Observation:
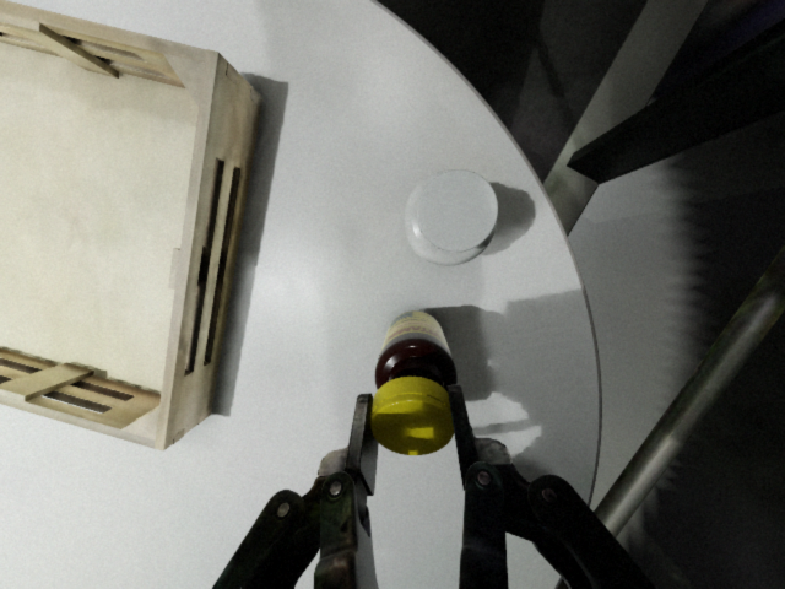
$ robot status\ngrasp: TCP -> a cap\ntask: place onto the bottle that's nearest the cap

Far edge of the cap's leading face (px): (412, 431)
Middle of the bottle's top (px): (415, 395)
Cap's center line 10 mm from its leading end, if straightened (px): (412, 416)
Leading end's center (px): (412, 405)
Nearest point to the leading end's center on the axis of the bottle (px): (416, 404)
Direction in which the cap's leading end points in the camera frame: [0.06, -0.47, 0.88]
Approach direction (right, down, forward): [0.07, -0.15, 0.99]
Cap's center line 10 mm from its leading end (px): (412, 422)
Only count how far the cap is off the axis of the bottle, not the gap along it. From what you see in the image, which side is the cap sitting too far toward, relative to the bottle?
The left
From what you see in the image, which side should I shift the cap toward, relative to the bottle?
The right
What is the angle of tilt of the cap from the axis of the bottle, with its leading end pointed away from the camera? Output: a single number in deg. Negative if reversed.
-19
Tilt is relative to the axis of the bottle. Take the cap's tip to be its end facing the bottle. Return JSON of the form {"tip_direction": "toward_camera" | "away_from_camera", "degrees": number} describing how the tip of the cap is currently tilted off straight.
{"tip_direction": "toward_camera", "degrees": 19}
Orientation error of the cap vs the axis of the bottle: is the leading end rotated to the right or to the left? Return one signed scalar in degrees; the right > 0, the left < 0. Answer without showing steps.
0
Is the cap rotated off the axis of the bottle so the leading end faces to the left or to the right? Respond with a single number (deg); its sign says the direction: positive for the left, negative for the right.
0
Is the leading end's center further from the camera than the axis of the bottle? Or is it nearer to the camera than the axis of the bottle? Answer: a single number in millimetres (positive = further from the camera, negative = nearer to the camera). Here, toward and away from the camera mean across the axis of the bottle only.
0.4
